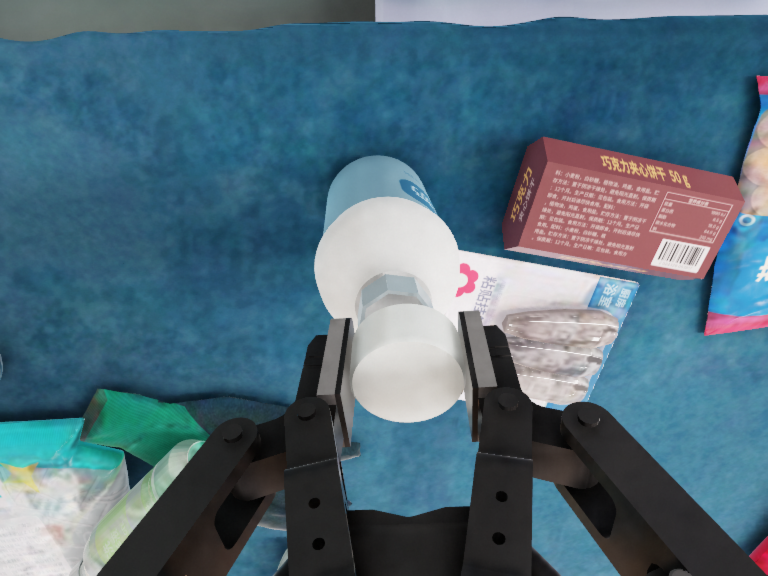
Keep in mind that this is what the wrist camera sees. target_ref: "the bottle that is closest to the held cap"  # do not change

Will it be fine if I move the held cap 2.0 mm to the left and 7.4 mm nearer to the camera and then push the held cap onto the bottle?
No. That move goes the wrong way. Swing the held cap's tail end 5° to the right and 6° nearer to the camera, pivoting on its leading end. Move the held cap 2.0 mm to the left and 7.4 mm further from the camera. Then slide it straight on.
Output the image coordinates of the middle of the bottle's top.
(396, 324)
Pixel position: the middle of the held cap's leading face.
(406, 347)
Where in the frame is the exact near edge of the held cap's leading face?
(398, 304)
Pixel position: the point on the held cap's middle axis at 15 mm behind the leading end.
(407, 379)
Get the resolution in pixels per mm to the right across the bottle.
2.6
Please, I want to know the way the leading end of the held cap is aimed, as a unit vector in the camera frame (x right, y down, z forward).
[0.00, -0.56, 0.83]
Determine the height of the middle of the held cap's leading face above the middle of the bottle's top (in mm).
27.4 mm
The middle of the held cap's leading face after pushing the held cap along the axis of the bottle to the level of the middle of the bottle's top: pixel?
(398, 307)
